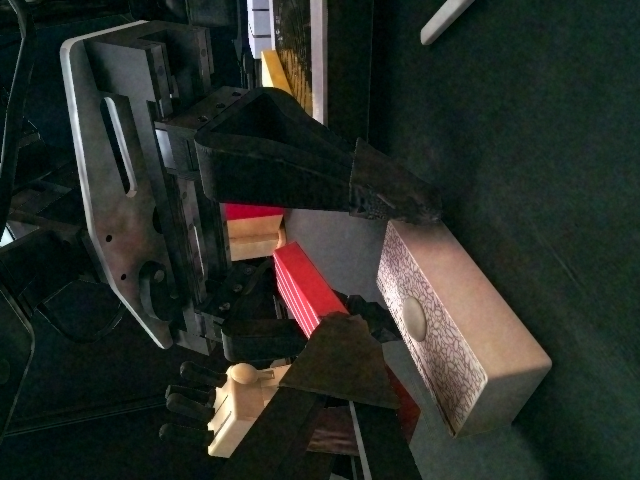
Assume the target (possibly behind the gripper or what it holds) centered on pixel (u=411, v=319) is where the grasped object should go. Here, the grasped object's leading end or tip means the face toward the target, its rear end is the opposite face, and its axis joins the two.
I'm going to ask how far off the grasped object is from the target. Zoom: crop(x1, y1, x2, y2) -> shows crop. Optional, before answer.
crop(190, 170, 500, 480)
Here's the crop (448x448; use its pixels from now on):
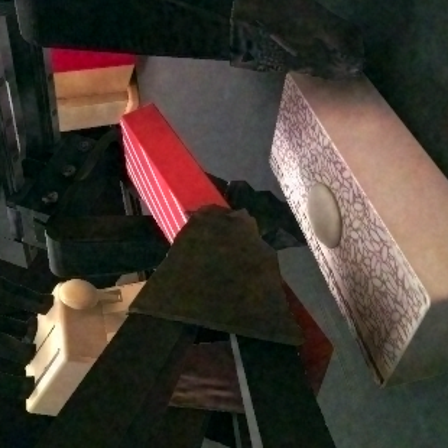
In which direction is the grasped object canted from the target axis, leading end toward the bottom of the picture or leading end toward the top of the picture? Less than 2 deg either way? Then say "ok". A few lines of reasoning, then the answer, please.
Leading end at [225, 231]
10 mm back along its center line: [188, 249]
If it were straight, that would be at [184, 238]
The difference has a component of 11.2 px toward the bottom of the picture
At about 4.38 px/mm, that's 11.2 / 4.38 = 2.6 mm
Its rear end leans asin(2.6 / 10) = 15° that way, so its leading end points toward the top of the picture
So: up
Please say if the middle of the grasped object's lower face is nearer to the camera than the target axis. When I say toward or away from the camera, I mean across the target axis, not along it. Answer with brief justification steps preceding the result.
Leading end at [225, 231], target at [319, 216]
Gap along the axis ≈ 23.0 mm
Pushed straight on, it lands at [313, 215]
Its miss has a component of 5.5 px further from the camera
Scale that way ≈ 1.6 px/mm
Offset = 5.5 / 1.6 = 3.4 mm
So: no
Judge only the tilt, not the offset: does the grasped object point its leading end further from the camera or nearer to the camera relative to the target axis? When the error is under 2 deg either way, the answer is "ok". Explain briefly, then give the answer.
Leading end at [225, 231]
10 mm back along its center line: [188, 249]
If it were straight, that would be at [184, 238]
The difference has a component of 0.6 px nearer to the camera
At about 0.73 px/mm, that's 0.6 / 0.73 = 0.8 mm
Its rear end leans asin(0.8 / 10) = 5° that way, so its leading end points further from the camera
So: further
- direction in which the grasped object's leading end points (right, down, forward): [0.87, -0.34, 0.35]
